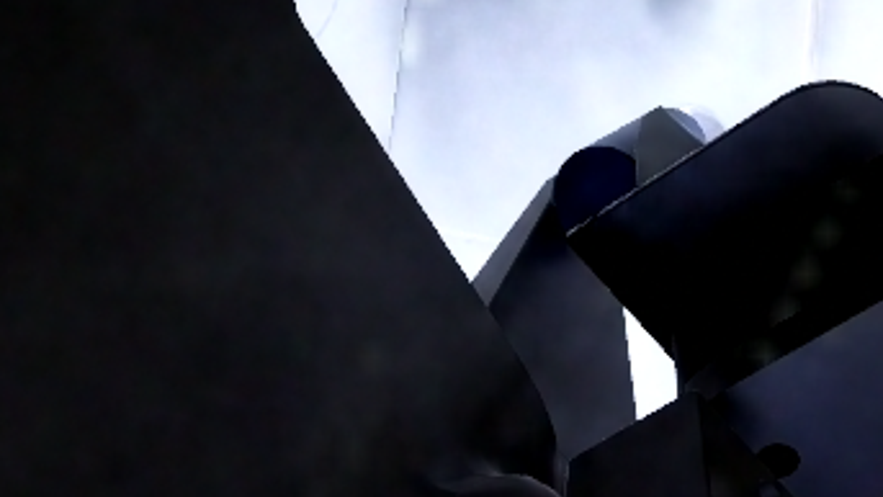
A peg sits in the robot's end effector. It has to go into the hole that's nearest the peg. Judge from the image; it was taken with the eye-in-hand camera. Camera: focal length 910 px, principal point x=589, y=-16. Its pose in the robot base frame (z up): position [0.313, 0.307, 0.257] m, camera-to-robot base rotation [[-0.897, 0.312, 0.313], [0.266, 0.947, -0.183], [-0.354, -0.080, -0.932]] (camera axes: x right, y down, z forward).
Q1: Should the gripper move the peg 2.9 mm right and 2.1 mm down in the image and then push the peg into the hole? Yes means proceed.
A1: No. That move goes the wrong way. Swing the peg's back end 3.6 degrees left and 4.2 degrees up in the image, pivoting on its leading end. Move the peg 2.9 mm left and 2.1 mm down in the image. Then slide it straight in.
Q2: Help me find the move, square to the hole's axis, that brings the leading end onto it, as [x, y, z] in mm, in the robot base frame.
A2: [3.4, 1.1, 0.0]
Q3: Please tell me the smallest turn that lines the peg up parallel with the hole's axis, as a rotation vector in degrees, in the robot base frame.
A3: [5, 2, 0]
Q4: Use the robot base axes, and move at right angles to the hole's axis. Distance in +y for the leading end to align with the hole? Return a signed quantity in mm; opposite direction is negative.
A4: +1.1
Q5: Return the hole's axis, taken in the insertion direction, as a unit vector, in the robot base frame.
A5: [0.00, 0.00, -1.00]
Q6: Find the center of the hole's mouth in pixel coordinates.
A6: x=691, y=144
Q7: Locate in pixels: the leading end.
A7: x=668, y=146
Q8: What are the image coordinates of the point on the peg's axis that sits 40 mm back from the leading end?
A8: x=615, y=187
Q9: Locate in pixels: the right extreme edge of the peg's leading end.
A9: x=708, y=147
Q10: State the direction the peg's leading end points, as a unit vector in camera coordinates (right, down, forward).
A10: [0.29, 0.01, 0.96]
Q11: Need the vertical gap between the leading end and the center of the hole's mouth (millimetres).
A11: 30.4 mm
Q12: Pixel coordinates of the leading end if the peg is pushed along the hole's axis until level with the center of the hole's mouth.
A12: x=704, y=135
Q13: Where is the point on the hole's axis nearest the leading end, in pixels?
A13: x=654, y=156
